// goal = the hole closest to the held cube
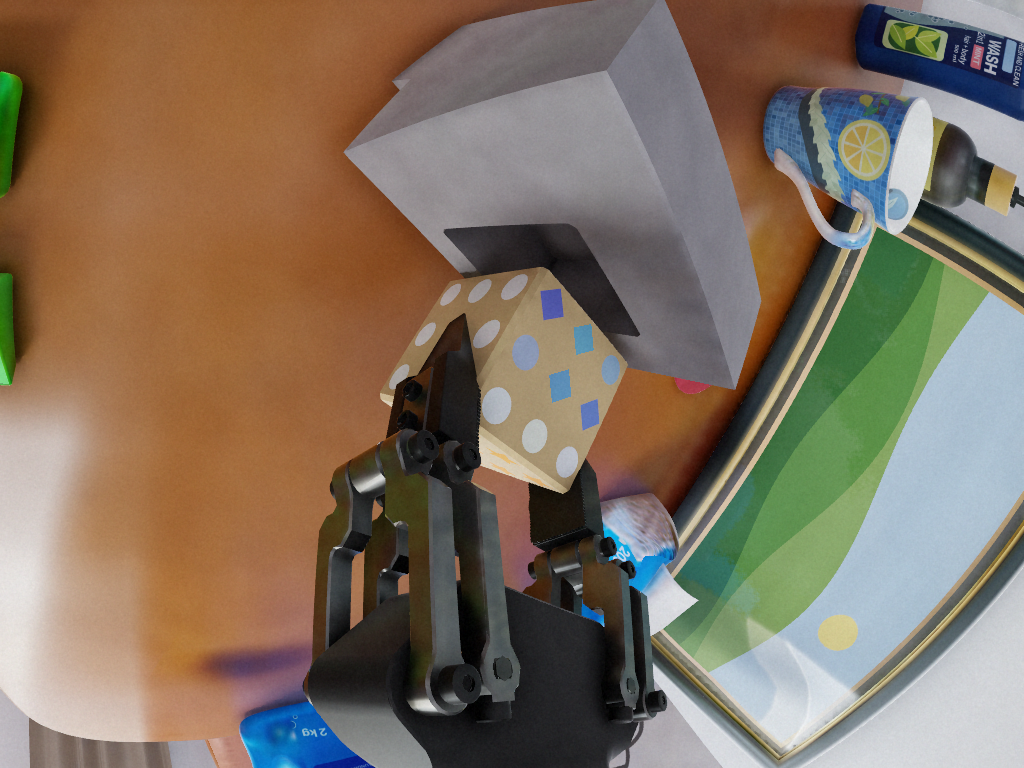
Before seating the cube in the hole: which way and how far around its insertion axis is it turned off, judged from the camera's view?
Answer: counterclockwise 10°

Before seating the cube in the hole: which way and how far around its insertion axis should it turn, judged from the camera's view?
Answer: clockwise 10°

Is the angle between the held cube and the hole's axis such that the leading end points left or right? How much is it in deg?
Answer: right, 1°

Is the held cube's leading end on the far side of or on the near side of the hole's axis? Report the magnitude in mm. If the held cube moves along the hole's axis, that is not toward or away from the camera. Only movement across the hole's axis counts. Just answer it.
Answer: far side, 21.4 mm

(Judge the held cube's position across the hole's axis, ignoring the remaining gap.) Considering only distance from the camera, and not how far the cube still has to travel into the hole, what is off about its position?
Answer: It is too far from the camera

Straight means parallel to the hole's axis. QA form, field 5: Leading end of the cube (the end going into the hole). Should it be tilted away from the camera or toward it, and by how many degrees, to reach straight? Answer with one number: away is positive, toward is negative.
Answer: -3°

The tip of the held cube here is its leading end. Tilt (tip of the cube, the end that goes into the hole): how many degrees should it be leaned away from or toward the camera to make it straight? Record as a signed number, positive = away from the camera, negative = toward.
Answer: -3°

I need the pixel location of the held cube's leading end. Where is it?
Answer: (538, 318)

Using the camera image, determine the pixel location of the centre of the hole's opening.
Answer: (542, 281)

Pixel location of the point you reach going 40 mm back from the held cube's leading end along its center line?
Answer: (487, 412)

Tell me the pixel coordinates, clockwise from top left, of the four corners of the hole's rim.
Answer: (440, 229), (573, 223), (642, 337), (521, 319)

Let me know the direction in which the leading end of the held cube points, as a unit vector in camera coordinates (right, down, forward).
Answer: [0.45, -0.84, 0.30]

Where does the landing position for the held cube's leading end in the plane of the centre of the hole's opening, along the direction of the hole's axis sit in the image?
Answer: (542, 311)

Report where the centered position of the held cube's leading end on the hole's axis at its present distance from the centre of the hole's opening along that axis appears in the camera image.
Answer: (537, 289)

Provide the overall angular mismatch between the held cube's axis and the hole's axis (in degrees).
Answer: 3°
